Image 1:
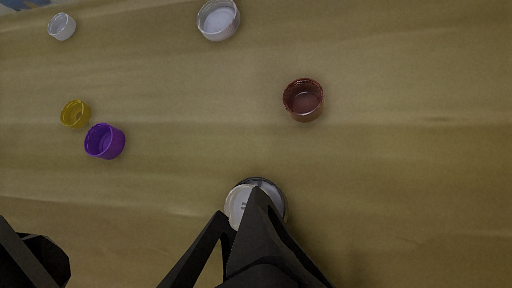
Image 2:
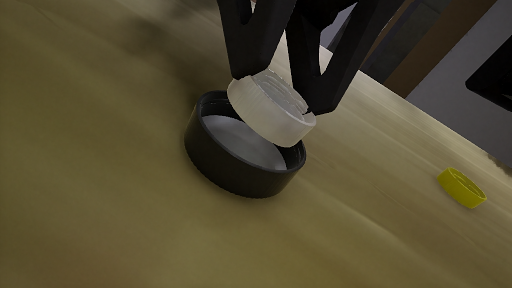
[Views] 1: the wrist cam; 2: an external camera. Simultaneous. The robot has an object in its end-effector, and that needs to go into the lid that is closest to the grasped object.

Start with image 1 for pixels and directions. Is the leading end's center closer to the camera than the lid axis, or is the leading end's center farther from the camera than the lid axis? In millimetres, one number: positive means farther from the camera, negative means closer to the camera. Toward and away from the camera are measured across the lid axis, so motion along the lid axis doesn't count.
0.0
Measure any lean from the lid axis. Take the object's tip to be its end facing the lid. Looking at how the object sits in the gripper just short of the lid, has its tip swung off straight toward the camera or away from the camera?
Its tip has swung 9° toward the camera.
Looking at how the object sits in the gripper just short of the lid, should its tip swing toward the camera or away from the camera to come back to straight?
Its tip should swing 9° away from the camera.
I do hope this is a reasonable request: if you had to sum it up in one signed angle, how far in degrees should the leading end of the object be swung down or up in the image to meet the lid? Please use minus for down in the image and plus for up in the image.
-5°
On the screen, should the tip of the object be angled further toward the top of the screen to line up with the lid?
No
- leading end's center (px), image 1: [252, 208]
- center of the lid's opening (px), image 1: [254, 207]
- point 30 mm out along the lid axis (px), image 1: [239, 205]
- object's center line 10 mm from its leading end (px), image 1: [244, 208]
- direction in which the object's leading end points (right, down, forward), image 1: [0.45, 0.19, 0.87]
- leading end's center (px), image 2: [262, 115]
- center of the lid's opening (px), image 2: [255, 126]
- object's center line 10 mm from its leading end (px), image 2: [281, 94]
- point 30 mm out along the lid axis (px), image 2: [302, 50]
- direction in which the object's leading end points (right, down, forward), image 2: [-0.61, 0.65, 0.44]
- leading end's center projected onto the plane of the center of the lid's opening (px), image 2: [255, 126]
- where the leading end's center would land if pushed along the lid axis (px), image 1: [254, 208]
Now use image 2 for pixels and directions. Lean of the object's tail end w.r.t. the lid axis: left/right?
right
